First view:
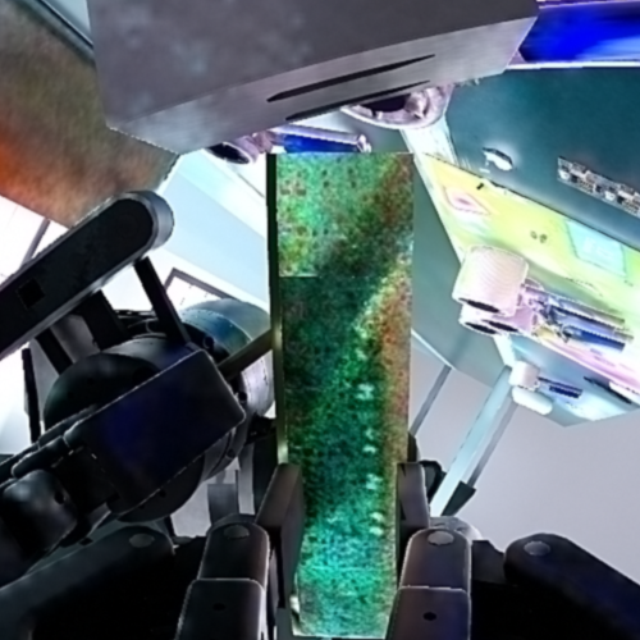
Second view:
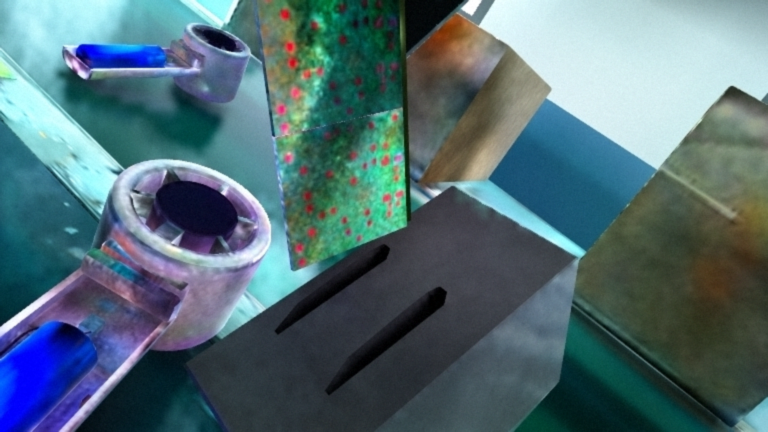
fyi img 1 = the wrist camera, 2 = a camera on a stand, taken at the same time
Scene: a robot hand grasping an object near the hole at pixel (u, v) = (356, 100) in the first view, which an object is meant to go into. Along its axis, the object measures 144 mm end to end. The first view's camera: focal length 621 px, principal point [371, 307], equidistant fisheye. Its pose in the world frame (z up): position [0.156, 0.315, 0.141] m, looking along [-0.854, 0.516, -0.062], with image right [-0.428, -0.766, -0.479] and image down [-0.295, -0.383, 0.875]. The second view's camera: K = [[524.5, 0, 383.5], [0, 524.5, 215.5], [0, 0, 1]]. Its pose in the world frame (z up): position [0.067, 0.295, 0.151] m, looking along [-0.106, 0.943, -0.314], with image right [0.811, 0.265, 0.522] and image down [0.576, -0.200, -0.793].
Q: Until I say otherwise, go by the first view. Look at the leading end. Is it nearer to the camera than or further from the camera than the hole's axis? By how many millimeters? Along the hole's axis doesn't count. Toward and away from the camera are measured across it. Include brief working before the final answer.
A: The first view: leading end at [338, 152], hole at [356, 100]
The second view: leading end at [354, 242], hole at [333, 285]
Let g be the gap along the axis, d the offset away from the first view's camera, and s the offset to the right in the first view
s ≈ -6.8 mm
In the first view it looks 10.5 mm out along the axis: 0.97 g + 0.24 d + 0.01 s = 10.5
In the second view it looks 7.8 mm out along the axis: 0.68 g + 0.68 d - 0.26 s = 7.8
Solving: g = 11.6 mm, d = -2.7 mm
Final answer: nearer, 2.7 mm

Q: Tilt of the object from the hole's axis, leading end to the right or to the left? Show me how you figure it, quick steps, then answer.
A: Leading end at [338, 152]
50 mm back along its center line: [340, 361]
If it were straight, that would be at [391, 366]
The difference has a component of 51.3 px to the left
At about 4.24 px/mm, that's 51.3 / 4.24 = 12.1 mm
Its rear end leans asin(12.1 / 50) = 14° that way, so its leading end points to the right
Final answer: right

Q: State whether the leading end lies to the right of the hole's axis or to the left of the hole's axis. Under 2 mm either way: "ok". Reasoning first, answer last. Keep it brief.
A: Leading end at [338, 152], hole at [356, 100]
Gap along the axis ≈ 11.4 mm
Pushed straight in, it lands at [327, 104]
Its miss has a component of 29.7 px to the left
Scale that way ≈ 4.38 px/mm
Offset = 29.7 / 4.38 = 6.8 mm
Final answer: left

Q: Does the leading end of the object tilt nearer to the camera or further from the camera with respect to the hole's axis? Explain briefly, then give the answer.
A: If it were straight, the object would be seen about 81° from end-on
It's seen about 92° from end-on
Its rear end leans 92 - 81 = 11° further from the camera, so its leading end points nearer to the camera
Final answer: nearer
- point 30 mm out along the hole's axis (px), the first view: [387, 225]
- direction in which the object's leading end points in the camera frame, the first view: [0.00, -0.96, -0.28]
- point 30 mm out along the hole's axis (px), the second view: [304, 187]
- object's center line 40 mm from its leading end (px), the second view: [340, 59]
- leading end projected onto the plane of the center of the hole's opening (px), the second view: [362, 276]
